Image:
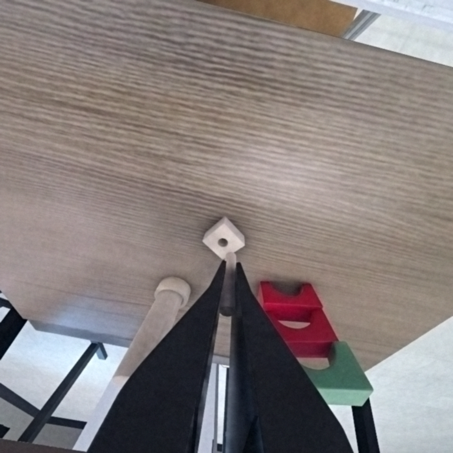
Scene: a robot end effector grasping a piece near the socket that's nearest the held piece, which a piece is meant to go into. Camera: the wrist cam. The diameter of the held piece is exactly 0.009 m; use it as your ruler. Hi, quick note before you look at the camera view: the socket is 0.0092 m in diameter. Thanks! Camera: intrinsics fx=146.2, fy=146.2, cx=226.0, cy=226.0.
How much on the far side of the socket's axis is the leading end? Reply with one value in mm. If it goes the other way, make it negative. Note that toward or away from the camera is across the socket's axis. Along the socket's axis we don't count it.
+1.2
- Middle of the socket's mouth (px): (222, 242)
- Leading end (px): (230, 256)
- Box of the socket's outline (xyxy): [217, 238, 227, 247]
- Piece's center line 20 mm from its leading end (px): (229, 273)
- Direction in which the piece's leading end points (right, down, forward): [0.07, -0.45, 0.89]
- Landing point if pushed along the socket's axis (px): (231, 245)
